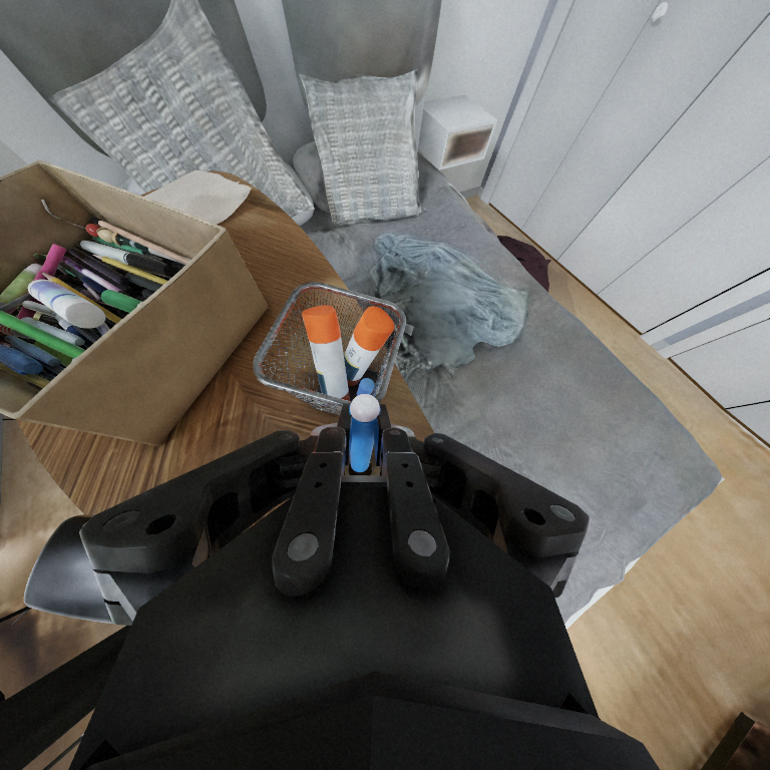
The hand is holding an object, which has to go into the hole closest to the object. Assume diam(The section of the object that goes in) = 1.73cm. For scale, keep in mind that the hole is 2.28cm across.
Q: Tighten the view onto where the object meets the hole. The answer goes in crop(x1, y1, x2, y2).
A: crop(290, 400, 400, 510)
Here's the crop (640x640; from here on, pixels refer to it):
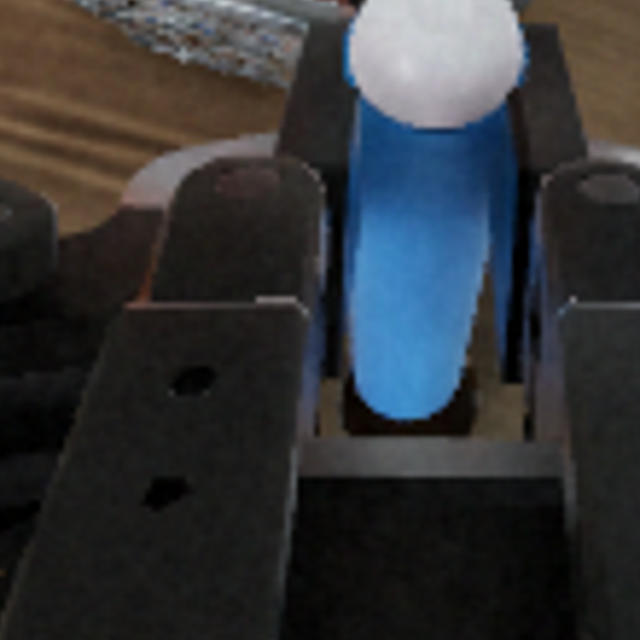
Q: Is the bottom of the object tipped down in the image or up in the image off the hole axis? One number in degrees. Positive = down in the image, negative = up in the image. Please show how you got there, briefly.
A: Bottom at x=407, y=364
50 mm back along its center line: x=419, y=240
If it were straight, that would be at x=400, y=334
The difference has a component of 96.4 px up in the image
At about 8.19 px/mm, that's 96.4 / 8.19 = 11.8 mm
Its top leans asin(11.8 / 50) = 14° that way, so its bottom points down in the image
=> 14
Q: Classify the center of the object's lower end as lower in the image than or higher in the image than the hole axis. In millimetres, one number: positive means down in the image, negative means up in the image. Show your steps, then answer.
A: Bottom at x=407, y=364, hole at x=407, y=396
Gap along the axis ≈ 2.3 mm
Pushed straight in, it lands at x=408, y=365
Its miss has a component of 30.9 px up in the image
Scale that way ≈ 6.64 px/mm
Offset = 30.9 / 6.64 = 4.7 mm
=> -4.7
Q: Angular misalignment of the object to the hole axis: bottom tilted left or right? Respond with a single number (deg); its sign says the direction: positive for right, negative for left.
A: -2
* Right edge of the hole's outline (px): x=479, y=397
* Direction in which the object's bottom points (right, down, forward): [-0.12, 0.60, 0.79]
